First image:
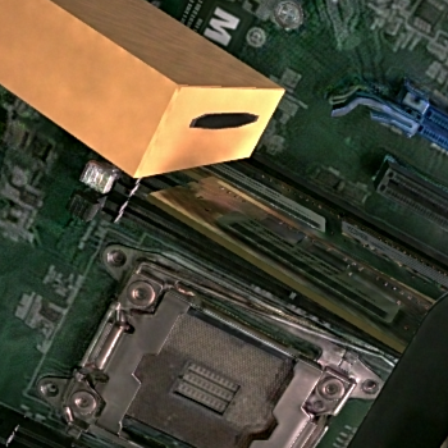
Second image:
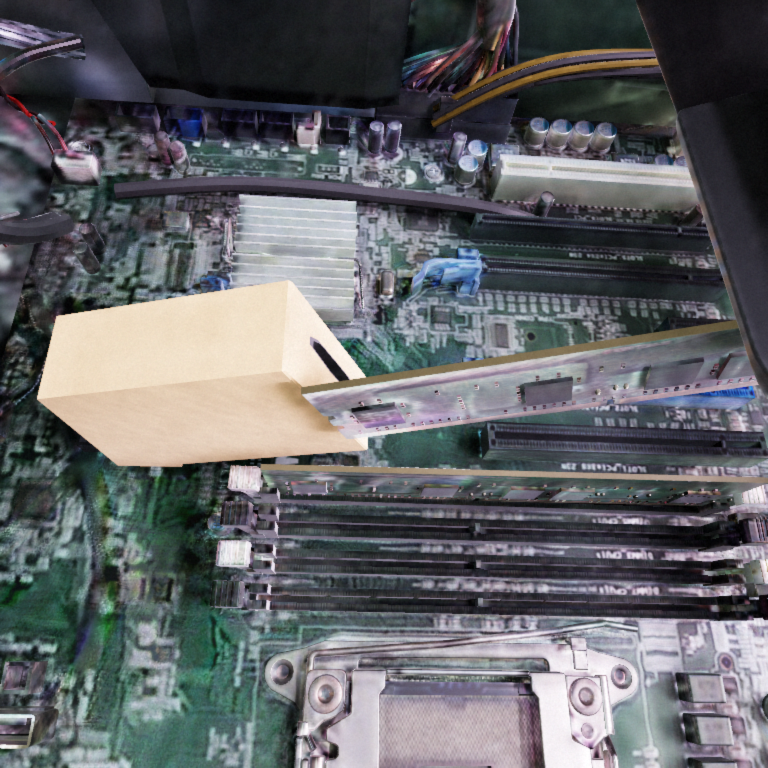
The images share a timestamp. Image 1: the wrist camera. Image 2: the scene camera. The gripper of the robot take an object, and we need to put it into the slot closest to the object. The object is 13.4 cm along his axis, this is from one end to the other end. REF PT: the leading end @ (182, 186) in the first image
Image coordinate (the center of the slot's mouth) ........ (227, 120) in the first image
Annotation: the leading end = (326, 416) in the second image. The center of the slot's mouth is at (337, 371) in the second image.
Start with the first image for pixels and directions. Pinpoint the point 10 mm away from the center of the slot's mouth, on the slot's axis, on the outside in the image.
(262, 143)
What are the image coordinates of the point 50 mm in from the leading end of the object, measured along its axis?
(378, 301)
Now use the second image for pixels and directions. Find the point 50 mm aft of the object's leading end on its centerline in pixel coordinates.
(559, 382)
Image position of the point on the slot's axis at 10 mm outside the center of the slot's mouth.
(376, 367)
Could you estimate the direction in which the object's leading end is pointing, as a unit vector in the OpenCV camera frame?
[-0.97, 0.15, 0.20]
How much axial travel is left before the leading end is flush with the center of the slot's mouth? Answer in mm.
2 mm
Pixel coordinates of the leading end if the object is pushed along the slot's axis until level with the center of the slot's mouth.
(318, 416)
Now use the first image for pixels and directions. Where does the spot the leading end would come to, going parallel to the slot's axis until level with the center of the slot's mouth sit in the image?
(176, 182)
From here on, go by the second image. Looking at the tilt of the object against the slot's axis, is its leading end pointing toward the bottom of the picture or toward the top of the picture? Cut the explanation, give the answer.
down
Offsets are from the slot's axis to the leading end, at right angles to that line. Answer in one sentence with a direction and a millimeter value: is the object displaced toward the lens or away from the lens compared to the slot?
It is displaced 16 mm toward the lens.
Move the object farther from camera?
Yes
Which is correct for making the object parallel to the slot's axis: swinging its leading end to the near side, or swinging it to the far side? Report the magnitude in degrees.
far side, 3 deg
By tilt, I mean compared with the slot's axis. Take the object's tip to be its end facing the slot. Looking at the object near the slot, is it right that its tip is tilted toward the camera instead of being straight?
Yes
